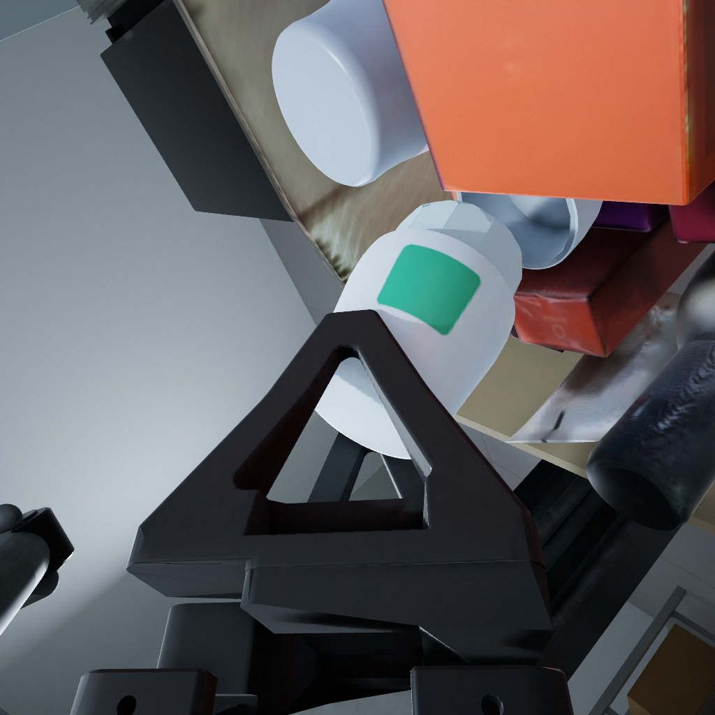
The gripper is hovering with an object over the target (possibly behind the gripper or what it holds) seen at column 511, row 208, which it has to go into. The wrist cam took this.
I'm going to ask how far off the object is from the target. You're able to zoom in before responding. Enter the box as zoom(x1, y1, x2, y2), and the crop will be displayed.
zoom(200, 100, 640, 540)
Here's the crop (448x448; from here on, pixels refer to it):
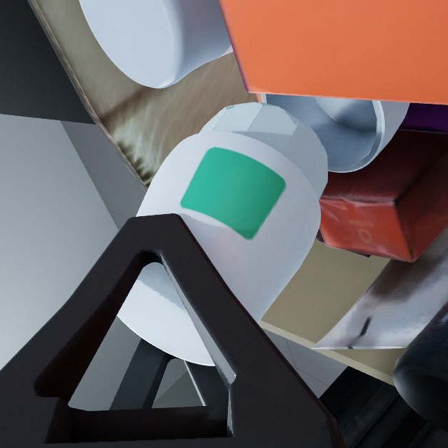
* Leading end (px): (263, 158)
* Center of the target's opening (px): (317, 110)
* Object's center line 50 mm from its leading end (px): (201, 263)
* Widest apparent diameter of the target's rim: 134 px
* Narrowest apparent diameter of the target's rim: 96 px
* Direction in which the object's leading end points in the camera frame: [0.47, -0.73, 0.49]
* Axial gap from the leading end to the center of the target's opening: 28.2 mm
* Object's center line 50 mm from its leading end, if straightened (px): (160, 244)

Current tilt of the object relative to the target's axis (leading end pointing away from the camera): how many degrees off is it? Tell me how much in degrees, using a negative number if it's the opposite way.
+12

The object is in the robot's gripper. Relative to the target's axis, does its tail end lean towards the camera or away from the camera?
Towards

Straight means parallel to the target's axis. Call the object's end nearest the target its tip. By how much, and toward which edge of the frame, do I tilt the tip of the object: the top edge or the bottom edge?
14° toward the bottom edge

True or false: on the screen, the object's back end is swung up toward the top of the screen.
False

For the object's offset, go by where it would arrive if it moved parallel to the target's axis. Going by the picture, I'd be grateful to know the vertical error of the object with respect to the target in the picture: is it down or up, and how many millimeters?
Down, 0.9 mm

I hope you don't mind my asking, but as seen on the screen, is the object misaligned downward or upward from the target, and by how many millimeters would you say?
Downward, 0.9 mm

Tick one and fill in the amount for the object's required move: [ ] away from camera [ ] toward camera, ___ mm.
Toward camera, 2.8 mm
